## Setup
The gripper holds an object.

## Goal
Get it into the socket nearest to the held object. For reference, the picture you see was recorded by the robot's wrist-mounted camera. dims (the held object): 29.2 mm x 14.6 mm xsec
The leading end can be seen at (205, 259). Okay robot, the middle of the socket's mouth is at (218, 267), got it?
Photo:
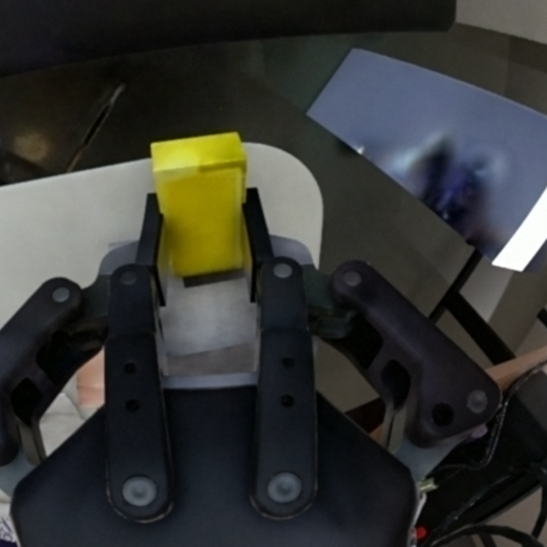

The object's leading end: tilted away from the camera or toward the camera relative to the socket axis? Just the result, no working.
away

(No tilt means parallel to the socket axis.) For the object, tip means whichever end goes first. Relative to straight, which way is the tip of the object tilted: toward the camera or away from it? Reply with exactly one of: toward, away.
away

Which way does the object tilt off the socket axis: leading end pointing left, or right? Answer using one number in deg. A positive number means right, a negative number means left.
-0.1

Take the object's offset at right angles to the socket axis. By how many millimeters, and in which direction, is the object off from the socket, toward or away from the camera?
1.4 mm away from the camera

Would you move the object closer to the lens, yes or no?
Yes

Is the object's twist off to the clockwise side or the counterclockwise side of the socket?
clockwise

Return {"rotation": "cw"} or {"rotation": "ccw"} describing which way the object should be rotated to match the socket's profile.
{"rotation": "ccw"}

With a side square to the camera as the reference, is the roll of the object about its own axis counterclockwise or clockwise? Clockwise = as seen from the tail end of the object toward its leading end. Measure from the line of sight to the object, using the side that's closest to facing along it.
counterclockwise

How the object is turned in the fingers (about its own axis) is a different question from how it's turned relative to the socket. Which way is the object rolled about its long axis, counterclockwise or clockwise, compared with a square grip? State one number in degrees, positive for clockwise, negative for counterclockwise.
-6.3

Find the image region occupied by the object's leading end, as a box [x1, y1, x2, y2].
[170, 241, 242, 278]

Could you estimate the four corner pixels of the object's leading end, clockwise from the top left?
(170, 251), (235, 241), (242, 268), (173, 278)

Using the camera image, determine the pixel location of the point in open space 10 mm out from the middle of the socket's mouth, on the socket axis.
(218, 250)

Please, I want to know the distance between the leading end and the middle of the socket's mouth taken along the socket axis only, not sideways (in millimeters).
3.9
